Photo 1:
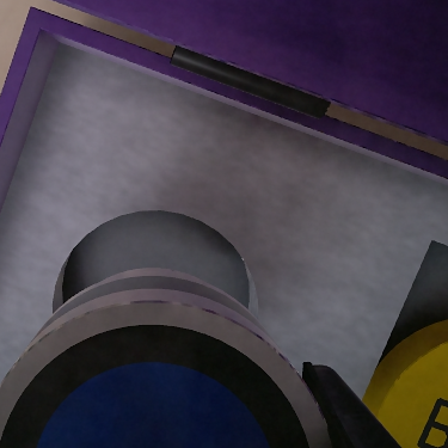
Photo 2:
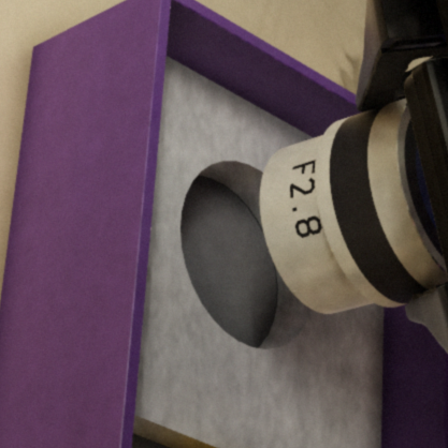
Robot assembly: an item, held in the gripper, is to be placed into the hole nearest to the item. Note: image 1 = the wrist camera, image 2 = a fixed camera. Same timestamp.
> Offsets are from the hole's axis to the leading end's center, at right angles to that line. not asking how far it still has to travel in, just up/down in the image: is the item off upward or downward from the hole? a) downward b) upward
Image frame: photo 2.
b

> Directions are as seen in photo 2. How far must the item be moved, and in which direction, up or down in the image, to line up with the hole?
1 mm down

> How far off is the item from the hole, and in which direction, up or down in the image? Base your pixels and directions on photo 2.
1 mm up

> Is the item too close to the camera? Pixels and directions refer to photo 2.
Yes.

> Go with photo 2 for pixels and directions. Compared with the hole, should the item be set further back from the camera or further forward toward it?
Further back

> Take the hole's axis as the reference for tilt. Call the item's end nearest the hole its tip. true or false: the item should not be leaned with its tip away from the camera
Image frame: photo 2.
false

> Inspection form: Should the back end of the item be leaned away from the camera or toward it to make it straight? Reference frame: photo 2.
The back end should be leaned 7° toward the camera.

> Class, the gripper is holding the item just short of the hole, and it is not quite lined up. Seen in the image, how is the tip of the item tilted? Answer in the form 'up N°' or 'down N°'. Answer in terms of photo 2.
up 2°

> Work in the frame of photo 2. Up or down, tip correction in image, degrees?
Down 2°

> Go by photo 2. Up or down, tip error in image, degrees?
Up 2°
